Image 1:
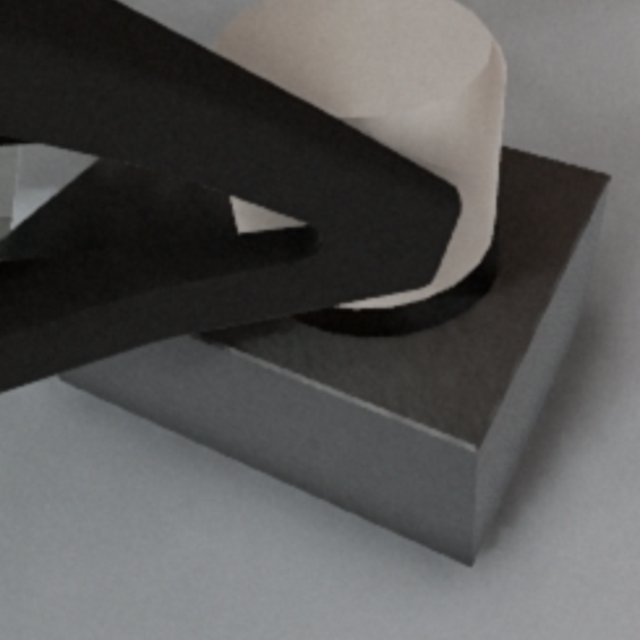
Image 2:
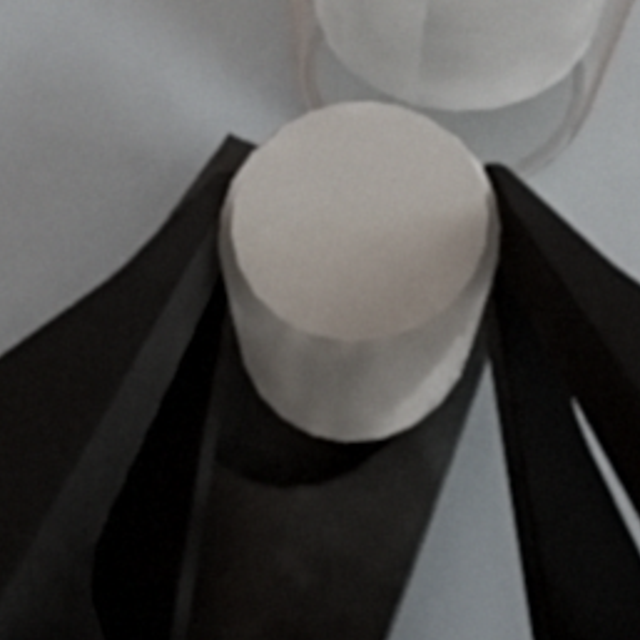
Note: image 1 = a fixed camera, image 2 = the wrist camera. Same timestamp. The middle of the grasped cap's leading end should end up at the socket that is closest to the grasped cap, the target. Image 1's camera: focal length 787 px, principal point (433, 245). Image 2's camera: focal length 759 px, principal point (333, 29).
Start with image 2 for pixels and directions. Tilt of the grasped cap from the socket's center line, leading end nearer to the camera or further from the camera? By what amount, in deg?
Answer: 0°
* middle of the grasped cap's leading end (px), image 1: (366, 217)
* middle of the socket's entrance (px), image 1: (375, 240)
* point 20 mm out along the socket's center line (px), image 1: (367, 146)
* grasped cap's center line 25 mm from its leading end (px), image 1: (352, 69)
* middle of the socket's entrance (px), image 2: (299, 340)
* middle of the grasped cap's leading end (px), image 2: (356, 306)
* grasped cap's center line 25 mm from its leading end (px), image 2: (358, 226)
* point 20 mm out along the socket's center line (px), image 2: (296, 288)
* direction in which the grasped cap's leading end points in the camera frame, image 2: [0.01, 0.69, 0.73]
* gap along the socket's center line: 14.0 mm
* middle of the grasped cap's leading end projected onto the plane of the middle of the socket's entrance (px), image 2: (354, 342)
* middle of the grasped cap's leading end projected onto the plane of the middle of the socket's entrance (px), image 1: (373, 280)
